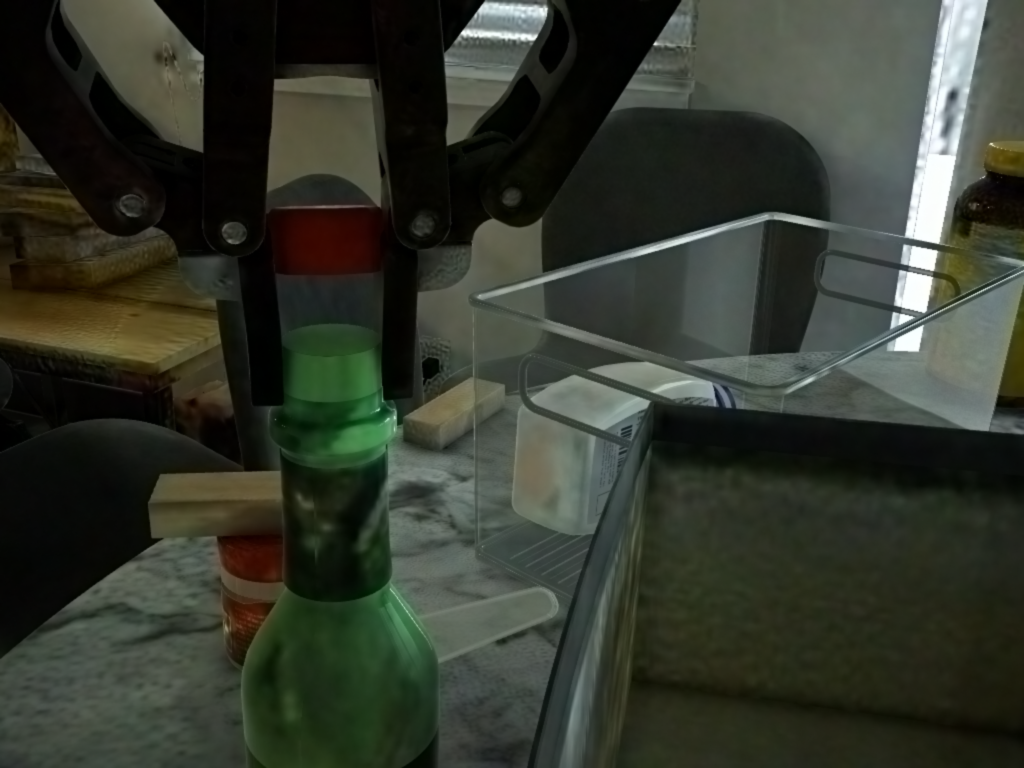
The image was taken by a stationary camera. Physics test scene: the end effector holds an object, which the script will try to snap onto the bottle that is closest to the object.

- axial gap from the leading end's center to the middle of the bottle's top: 15.5 mm
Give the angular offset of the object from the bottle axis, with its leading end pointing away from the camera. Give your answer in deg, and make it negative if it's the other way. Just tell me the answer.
-11.3
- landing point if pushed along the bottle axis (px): (330, 339)
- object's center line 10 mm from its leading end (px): (326, 223)
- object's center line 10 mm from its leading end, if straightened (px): (326, 224)
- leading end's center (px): (328, 270)
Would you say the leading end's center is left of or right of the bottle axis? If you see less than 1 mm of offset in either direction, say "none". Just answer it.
none
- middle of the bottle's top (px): (331, 339)
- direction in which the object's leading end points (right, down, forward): [0.01, 0.98, 0.18]
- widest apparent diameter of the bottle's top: 101 px
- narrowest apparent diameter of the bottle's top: 33 px
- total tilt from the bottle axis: 11.3°
